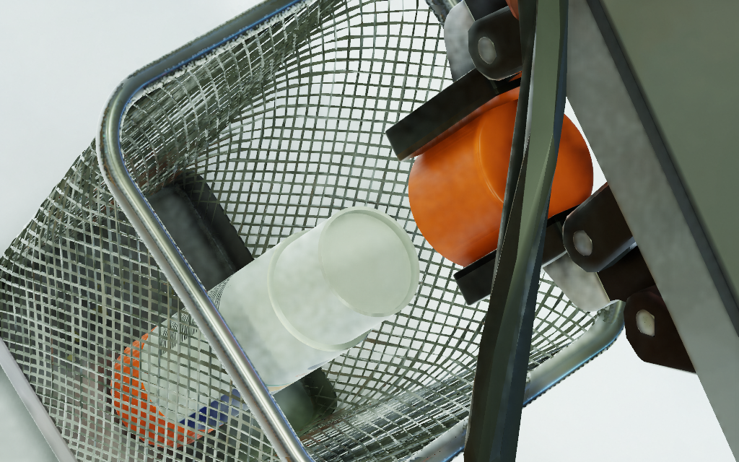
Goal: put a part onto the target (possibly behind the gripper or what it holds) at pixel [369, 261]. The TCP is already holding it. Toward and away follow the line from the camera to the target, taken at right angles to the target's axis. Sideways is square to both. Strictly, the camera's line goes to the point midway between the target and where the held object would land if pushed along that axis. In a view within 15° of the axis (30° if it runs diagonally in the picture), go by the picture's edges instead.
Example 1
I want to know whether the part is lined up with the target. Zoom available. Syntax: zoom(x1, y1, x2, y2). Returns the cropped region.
zoom(240, 70, 570, 400)
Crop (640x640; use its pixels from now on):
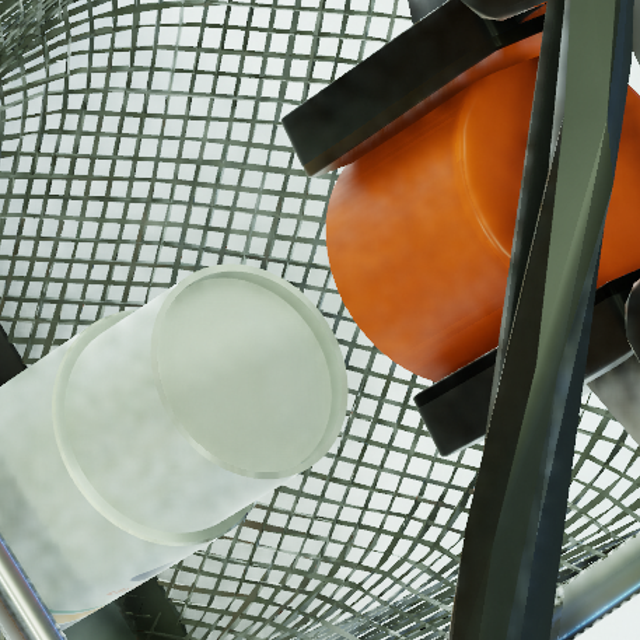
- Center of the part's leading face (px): (440, 258)
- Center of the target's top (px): (250, 371)
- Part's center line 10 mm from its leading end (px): (493, 226)
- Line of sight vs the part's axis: 38°
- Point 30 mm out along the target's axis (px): (396, 278)
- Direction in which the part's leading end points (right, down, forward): [-0.49, 0.32, 0.81]
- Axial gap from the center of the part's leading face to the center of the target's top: 31.5 mm
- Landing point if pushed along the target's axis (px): (286, 356)
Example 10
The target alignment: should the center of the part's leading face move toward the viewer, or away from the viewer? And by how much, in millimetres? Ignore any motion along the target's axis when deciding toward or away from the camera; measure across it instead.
5.0 mm toward
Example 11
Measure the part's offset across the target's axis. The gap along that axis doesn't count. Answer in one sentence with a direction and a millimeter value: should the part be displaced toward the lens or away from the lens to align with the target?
It should be displaced 5.0 mm toward the lens.
